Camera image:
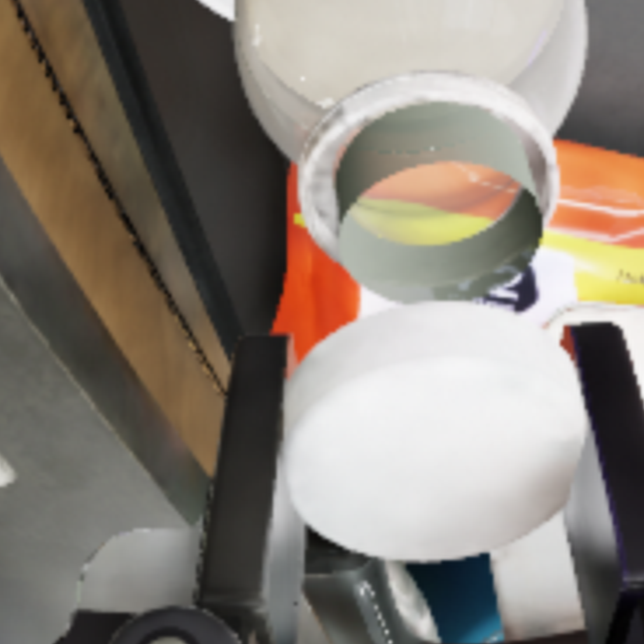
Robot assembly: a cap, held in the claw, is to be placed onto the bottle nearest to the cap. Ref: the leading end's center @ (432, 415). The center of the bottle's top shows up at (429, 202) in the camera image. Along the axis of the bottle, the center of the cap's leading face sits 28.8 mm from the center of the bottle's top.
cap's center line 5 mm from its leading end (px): (437, 449)
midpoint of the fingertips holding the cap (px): (429, 379)
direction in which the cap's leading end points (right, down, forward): [-0.06, -0.58, 0.81]
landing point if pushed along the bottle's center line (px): (412, 236)
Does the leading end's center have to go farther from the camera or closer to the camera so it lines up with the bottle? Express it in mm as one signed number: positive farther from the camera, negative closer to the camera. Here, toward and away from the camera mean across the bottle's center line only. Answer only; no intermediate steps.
-6.1
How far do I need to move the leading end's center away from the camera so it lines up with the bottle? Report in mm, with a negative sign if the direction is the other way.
-6.1
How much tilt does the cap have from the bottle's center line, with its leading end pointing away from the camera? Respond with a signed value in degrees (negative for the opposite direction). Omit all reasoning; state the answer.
+10
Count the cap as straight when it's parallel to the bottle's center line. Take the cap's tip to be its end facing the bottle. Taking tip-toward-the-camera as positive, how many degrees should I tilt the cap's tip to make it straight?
10 degrees
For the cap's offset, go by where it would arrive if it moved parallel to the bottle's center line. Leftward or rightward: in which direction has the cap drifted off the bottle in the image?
Leftward
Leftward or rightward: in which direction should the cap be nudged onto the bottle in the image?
Rightward
